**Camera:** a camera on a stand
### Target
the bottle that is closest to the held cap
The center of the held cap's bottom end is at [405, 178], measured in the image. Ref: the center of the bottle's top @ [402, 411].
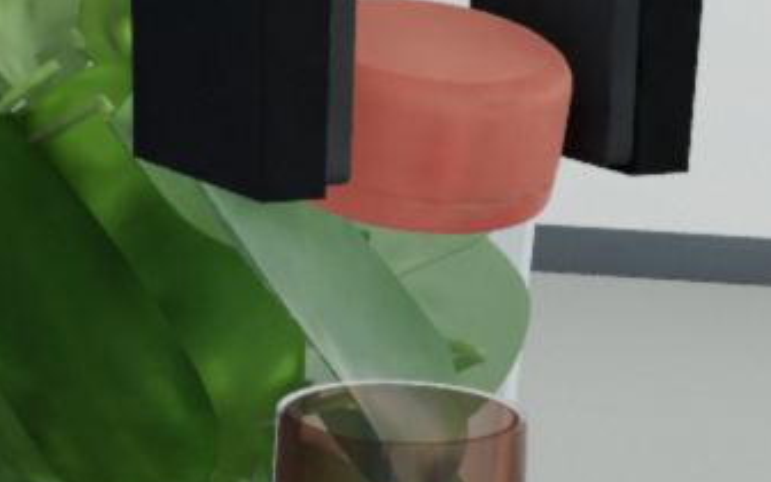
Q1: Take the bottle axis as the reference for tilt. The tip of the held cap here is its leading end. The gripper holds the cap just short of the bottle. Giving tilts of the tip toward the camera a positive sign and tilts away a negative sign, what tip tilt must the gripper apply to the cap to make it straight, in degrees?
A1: +10°

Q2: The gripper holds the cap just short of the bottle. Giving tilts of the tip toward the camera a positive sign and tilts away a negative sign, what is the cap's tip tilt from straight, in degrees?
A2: -10°

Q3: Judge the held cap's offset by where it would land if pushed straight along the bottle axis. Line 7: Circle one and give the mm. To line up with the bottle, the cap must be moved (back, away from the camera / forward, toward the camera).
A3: Forward, toward the camera, 4.7 mm

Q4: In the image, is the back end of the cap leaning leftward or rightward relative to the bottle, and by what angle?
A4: Rightward, 6°

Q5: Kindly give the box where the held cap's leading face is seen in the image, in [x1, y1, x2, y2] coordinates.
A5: [259, 124, 549, 236]

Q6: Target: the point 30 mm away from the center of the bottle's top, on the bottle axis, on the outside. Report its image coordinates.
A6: [417, 118]

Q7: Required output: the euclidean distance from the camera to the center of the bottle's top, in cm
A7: 30.8 cm

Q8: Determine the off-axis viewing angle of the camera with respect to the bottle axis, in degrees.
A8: 75°

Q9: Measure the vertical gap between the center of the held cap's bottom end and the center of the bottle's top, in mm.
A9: 23.0 mm

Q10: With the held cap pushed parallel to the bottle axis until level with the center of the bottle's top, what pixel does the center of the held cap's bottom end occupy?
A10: [394, 398]
